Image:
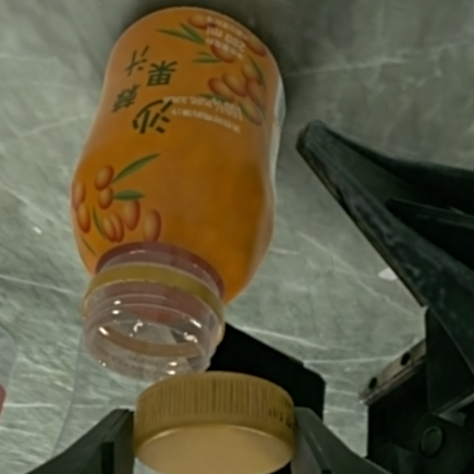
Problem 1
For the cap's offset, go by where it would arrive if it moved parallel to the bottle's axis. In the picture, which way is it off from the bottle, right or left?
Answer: right

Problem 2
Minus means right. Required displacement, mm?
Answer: 19.8 mm

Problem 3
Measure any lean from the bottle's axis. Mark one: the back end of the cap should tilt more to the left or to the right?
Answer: left

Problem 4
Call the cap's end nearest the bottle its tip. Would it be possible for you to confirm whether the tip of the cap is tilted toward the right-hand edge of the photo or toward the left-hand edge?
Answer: It is tilted toward the left-hand edge.

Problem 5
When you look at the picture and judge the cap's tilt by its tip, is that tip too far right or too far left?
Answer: The tip is too far left.

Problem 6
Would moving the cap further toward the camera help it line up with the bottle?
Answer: No

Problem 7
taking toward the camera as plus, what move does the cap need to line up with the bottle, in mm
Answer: -5.6 mm

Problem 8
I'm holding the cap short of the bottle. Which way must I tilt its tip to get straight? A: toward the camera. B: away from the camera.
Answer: A
